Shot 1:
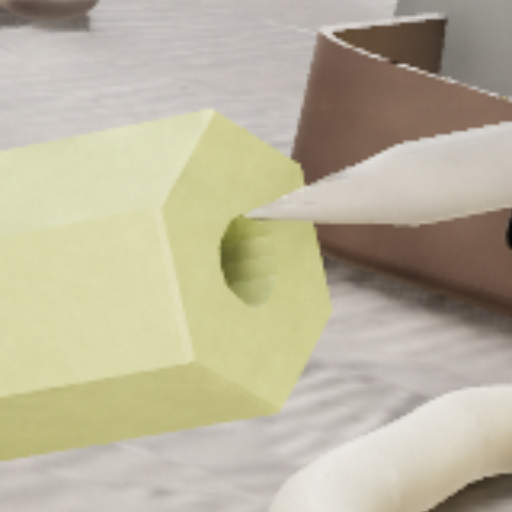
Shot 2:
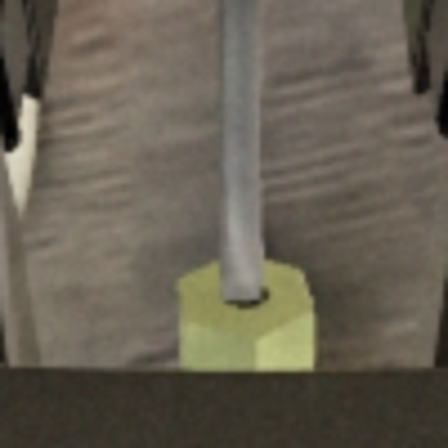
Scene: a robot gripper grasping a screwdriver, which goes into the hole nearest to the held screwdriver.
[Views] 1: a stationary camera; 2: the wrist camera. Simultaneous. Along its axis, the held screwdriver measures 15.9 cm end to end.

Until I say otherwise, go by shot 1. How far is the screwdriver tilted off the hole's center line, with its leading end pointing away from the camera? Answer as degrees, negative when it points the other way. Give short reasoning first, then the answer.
If it were straight, the screwdriver would be seen about 57° from end-on
It's seen about 58° from end-on
Its back end leans 58 - 57 = 1° away from the camera, so its leading end points towards the camera
=> -1

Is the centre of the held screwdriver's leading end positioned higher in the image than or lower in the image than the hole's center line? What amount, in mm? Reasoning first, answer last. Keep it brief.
Leading end at x=264, y=213, hole at x=248, y=260
Gap along the axis ≈ 1.5 mm
Pushed straight in, it lands at x=246, y=216
Its miss has a component of 43.7 px up in the image
Scale that way ≈ 14.19 px/mm
Offset = 43.7 / 14.19 = 3.1 mm
=> higher, 3.1 mm

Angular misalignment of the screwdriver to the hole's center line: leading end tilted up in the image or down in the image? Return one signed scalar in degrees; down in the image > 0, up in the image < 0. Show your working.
Leading end at x=264, y=213
10 mm back along its center line: x=383, y=189
If it were straight, that would be at x=383, y=190
The difference has a component of 0.8 px up in the image
At about 14.35 px/mm, that's 0.8 / 14.35 = 0.1 mm
Its back end leans asin(0.1 / 10) = 1° that way, so its leading end points down in the image
=> +1
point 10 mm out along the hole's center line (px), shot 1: x=368, y=238
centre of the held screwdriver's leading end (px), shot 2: x=241, y=299
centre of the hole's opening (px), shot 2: x=245, y=294
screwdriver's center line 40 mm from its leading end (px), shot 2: x=239, y=55
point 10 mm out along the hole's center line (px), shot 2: x=244, y=239
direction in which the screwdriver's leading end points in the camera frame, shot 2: [-0.07, 0.91, 0.41]
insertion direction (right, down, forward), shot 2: [-0.08, 0.91, 0.40]
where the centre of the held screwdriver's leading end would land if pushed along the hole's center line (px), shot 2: x=241, y=307
